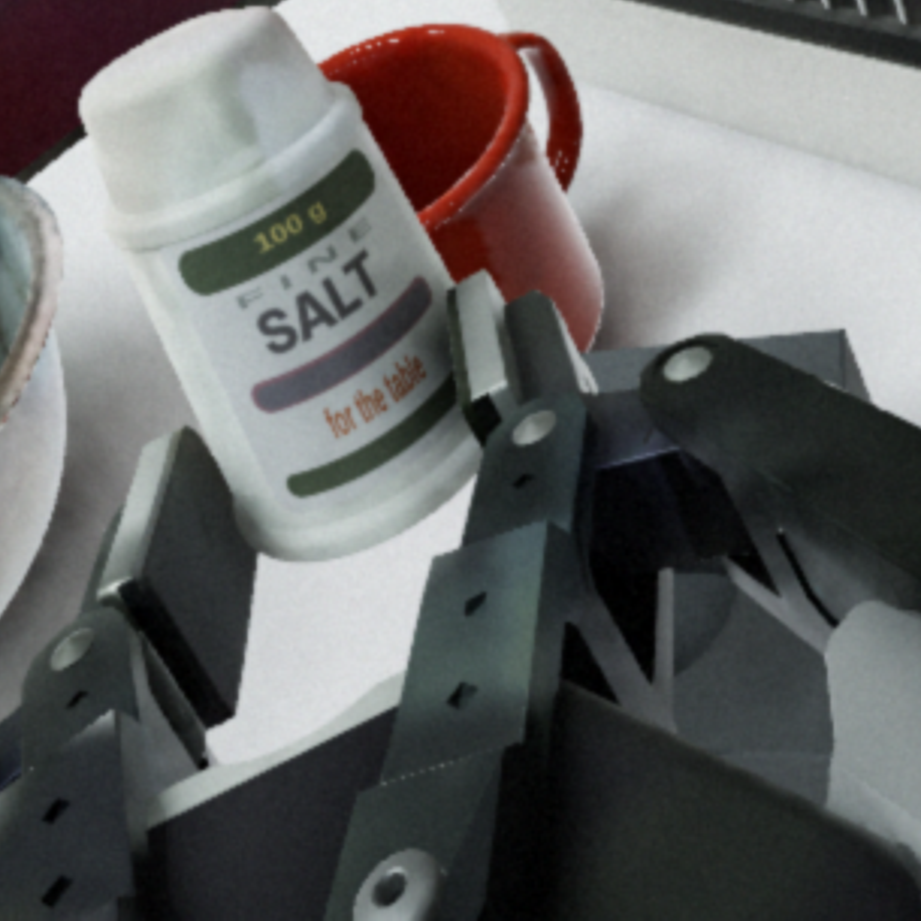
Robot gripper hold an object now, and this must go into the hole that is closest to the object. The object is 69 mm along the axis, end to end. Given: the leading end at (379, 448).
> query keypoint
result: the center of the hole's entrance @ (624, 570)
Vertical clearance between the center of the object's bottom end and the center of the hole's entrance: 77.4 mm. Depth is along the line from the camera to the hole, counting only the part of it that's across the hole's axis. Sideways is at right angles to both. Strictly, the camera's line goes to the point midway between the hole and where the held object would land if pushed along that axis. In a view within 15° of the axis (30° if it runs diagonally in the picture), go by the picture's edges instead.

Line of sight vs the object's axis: 60°
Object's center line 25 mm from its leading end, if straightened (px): (303, 337)
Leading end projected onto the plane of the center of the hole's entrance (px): (565, 716)
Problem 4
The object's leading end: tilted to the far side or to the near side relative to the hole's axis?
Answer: Near side
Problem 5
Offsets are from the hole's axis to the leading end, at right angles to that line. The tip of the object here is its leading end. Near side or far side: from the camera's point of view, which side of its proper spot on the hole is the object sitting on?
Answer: Near side
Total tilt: 16°
